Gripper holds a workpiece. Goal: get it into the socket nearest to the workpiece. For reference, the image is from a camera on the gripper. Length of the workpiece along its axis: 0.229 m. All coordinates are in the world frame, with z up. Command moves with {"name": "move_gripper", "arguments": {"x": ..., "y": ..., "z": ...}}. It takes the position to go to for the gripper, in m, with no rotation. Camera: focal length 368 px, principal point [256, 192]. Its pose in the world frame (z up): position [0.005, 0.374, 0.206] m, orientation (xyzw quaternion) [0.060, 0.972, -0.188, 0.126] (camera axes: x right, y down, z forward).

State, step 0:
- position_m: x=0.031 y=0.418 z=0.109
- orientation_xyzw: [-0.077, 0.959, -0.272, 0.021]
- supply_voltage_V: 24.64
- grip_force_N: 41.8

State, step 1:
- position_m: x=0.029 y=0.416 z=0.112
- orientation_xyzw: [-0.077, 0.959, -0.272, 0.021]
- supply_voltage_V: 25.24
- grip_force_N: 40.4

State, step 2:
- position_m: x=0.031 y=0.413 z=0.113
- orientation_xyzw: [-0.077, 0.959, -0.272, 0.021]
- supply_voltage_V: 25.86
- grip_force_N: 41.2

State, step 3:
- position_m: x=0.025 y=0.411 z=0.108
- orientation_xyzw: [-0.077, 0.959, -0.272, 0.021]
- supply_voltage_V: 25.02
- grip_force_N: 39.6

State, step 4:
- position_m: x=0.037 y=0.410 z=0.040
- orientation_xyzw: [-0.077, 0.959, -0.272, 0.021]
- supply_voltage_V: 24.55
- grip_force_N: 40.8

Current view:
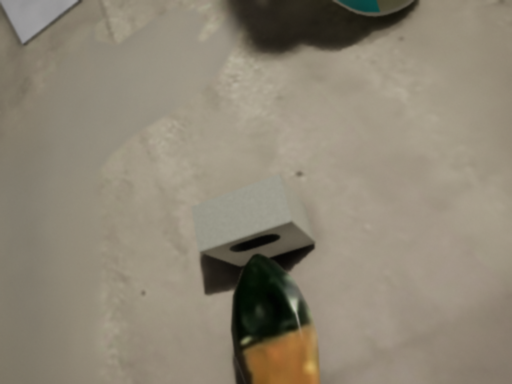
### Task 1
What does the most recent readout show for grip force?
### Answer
40.8 N
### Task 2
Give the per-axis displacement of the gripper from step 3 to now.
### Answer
x=0.012 y=-0.001 z=-0.068
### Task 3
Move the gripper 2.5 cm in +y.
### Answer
{"name": "move_gripper", "arguments": {"x": 0.037, "y": 0.435, "z": 0.040}}
